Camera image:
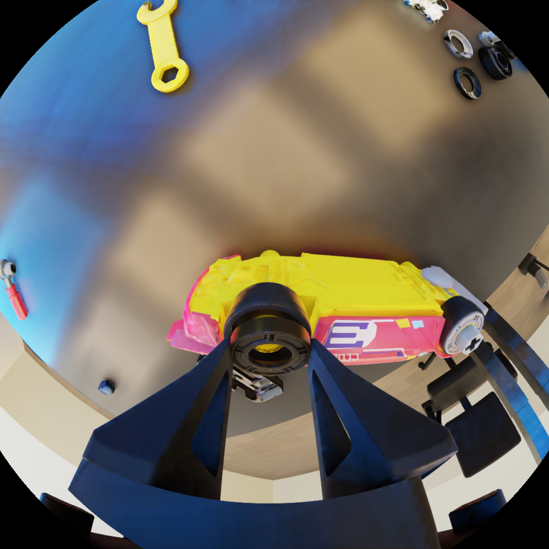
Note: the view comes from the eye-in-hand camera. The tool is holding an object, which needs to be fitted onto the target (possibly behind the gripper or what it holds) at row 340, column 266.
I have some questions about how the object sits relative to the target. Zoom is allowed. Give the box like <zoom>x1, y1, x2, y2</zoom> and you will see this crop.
<zoom>210, 280, 330, 400</zoom>
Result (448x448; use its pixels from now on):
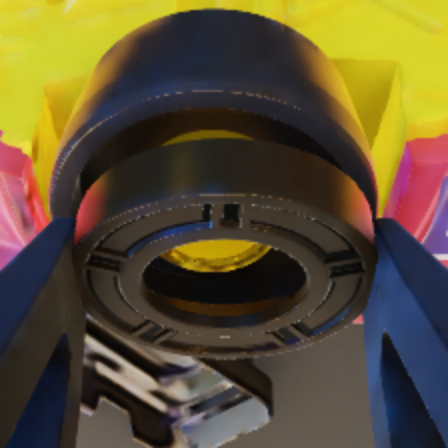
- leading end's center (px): (224, 234)
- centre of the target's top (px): (209, 225)
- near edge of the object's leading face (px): (229, 136)
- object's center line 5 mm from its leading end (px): (224, 266)
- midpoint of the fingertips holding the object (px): (224, 256)
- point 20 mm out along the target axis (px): (204, 335)
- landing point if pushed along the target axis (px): (225, 200)
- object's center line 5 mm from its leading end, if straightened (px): (223, 261)

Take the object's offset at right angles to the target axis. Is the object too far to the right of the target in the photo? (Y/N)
Y

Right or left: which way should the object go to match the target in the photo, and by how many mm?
Left, 2.1 mm

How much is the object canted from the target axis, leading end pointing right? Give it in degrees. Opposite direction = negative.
-1.2

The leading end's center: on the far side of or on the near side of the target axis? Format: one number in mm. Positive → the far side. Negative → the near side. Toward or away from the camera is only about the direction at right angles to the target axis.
-4.9

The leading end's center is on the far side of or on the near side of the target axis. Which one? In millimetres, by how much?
4.9 mm to the near side

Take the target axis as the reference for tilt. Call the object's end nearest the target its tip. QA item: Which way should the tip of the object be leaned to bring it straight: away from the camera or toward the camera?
The tip should be leaned 10.0° away from the camera.

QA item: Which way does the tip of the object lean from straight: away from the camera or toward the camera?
The tip leans 10.0° toward the camera.
